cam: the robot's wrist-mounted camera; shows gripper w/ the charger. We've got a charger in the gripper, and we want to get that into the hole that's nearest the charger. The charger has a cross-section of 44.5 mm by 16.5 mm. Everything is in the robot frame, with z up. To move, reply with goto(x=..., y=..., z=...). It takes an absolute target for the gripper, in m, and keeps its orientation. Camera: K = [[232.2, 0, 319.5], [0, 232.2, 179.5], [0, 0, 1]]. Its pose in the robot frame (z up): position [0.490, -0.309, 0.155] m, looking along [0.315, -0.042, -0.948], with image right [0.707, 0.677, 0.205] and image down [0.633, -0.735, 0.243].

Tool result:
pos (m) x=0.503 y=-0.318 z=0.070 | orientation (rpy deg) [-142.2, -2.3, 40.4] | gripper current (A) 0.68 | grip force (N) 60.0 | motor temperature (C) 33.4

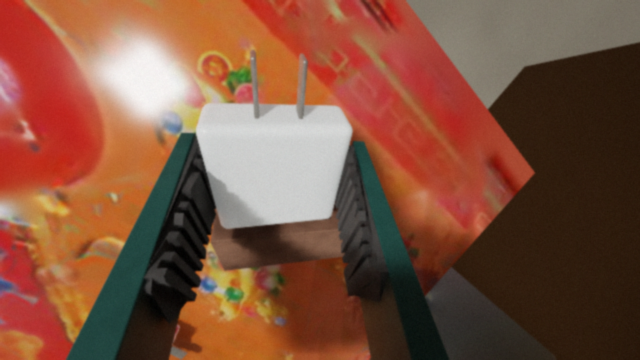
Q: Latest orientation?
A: [-142.2, -2.3, 40.4]

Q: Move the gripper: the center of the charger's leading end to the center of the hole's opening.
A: goto(x=0.507, y=-0.318, z=0.058)
